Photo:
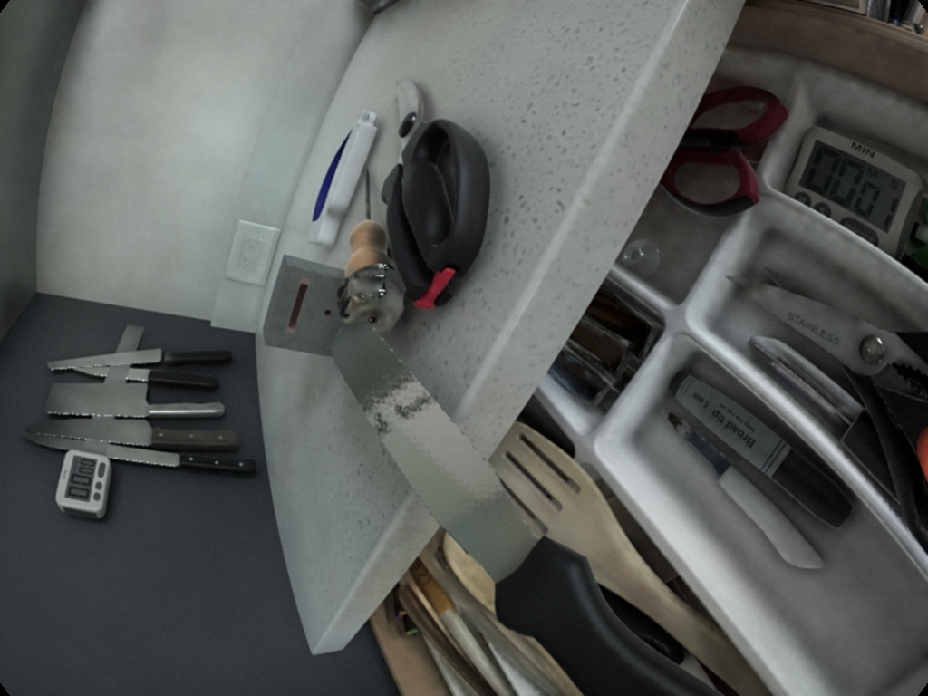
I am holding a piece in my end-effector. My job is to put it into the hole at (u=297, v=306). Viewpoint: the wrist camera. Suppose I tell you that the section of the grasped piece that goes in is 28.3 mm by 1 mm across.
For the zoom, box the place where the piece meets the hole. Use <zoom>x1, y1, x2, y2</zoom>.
<zoom>230, 210, 500, 480</zoom>
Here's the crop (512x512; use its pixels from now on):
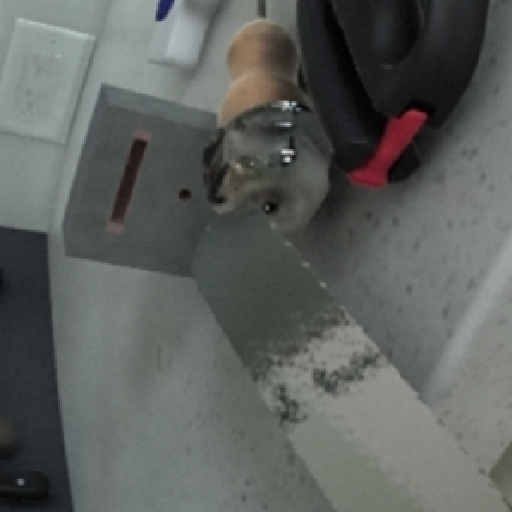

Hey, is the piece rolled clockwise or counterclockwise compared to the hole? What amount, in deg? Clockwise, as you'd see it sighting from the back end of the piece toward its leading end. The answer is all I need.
clockwise, 18°

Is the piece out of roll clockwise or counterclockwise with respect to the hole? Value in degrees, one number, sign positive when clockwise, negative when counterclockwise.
18

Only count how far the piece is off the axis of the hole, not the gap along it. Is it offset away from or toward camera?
Toward

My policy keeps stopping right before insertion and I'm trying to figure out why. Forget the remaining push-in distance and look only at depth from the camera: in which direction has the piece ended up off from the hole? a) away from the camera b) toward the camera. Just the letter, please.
b

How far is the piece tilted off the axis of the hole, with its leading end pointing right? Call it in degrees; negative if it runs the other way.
-4

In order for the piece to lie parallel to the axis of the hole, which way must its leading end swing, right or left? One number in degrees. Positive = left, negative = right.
-4

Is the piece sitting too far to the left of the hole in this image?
No

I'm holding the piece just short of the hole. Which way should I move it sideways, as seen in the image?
Left.

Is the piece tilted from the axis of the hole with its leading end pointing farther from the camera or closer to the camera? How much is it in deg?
closer, 7°

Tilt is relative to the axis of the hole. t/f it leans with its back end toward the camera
false
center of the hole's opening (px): (127, 182)
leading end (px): (211, 223)
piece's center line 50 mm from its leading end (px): (284, 328)
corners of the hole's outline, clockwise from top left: (134, 137), (148, 141), (122, 224), (109, 222)
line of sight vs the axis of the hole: 24°
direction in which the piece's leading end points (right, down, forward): [-0.56, -0.53, 0.63]
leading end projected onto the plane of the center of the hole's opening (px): (173, 151)
